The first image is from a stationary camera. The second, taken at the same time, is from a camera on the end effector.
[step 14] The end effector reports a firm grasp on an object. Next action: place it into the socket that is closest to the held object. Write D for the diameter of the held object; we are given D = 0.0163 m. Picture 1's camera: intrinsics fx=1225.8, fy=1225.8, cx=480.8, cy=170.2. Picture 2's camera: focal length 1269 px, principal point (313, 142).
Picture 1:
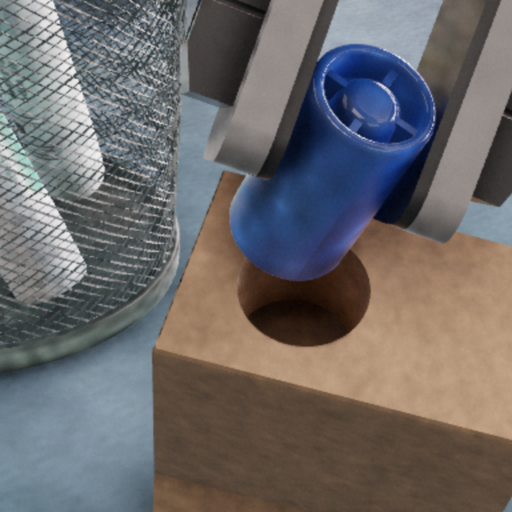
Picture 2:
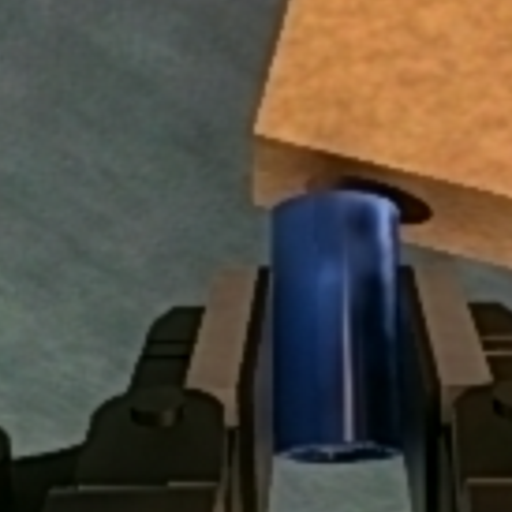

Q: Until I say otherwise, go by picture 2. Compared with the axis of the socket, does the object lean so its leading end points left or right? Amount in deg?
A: 15° left
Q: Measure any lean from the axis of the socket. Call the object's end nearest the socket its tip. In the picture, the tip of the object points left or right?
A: left
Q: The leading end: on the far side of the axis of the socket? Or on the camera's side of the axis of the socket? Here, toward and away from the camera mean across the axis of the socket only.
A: Camera's side
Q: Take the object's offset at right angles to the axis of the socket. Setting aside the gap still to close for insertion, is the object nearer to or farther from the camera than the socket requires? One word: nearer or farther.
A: nearer
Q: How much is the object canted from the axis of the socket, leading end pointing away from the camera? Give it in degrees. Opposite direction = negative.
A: 1
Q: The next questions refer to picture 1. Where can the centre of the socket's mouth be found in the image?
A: (304, 287)
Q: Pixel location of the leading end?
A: (288, 226)
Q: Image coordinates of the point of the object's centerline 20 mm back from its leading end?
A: (343, 145)
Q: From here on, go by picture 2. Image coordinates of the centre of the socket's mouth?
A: (367, 201)
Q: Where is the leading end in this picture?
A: (333, 211)
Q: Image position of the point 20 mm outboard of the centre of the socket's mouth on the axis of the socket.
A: (332, 347)
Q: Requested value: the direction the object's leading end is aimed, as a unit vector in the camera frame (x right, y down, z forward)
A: [-0.02, -0.93, 0.36]
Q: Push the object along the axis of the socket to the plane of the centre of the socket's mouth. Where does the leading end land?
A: (340, 180)
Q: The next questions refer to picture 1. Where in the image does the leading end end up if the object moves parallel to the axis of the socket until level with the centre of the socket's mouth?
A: (286, 244)
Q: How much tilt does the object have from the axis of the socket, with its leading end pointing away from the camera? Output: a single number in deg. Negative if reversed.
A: 1
